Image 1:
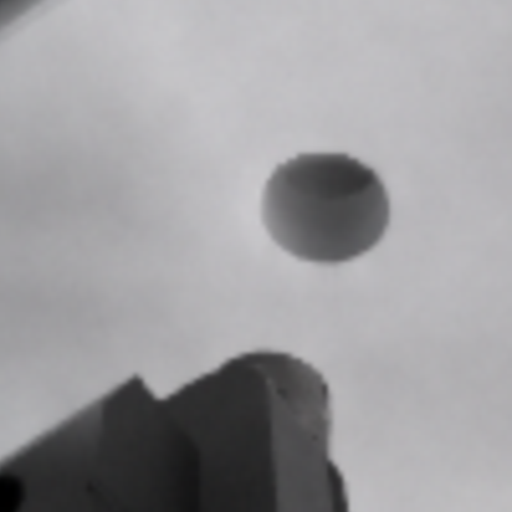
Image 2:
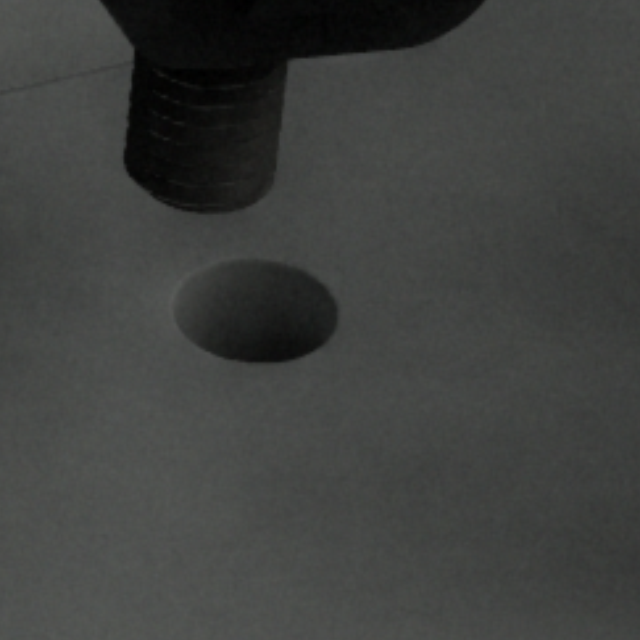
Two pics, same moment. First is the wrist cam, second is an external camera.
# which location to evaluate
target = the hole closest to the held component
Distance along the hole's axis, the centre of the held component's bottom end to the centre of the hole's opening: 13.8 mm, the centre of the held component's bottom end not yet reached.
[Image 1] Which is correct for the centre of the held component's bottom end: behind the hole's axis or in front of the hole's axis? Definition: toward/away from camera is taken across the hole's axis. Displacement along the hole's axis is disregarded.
behind
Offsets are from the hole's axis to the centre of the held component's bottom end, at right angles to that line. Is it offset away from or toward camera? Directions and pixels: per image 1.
Away
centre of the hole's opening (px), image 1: (323, 209)
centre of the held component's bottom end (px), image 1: (266, 403)
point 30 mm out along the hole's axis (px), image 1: (298, 509)
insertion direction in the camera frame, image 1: [0.10, -0.45, 0.89]
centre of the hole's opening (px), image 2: (254, 309)
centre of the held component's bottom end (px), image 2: (198, 170)
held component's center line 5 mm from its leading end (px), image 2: (207, 95)
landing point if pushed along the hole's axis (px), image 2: (184, 370)
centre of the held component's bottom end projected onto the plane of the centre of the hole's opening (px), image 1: (281, 280)
